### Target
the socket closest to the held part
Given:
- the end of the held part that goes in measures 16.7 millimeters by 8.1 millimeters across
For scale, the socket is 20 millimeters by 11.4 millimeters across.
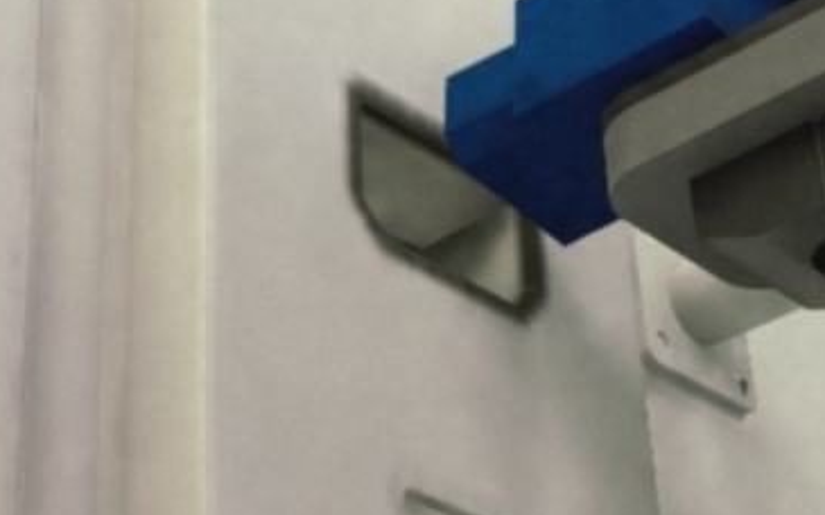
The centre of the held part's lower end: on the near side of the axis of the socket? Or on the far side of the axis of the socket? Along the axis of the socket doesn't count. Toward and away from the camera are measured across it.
Far side
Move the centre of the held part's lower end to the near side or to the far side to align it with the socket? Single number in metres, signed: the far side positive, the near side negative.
-0.003
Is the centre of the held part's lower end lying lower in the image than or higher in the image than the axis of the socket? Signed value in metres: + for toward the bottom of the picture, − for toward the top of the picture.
0.000
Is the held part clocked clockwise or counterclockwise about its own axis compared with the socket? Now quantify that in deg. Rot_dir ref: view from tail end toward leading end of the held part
8.4 degrees clockwise
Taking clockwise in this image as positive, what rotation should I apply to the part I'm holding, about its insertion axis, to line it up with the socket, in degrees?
-8.4°
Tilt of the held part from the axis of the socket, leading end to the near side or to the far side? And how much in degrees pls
0.2 degrees to the near side
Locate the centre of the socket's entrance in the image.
(450, 209)
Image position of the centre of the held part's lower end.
(513, 169)
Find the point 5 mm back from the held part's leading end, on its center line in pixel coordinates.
(563, 144)
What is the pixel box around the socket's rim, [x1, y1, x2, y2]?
[362, 103, 532, 301]
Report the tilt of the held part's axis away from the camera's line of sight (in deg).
60.0
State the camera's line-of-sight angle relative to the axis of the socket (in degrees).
58.0
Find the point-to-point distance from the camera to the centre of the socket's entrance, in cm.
18.0 cm
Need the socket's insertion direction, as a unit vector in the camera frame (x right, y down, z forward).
[-0.80, 0.40, 0.44]
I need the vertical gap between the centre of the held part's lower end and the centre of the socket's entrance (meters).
0.005
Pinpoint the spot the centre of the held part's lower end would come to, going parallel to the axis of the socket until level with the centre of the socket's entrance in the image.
(466, 194)
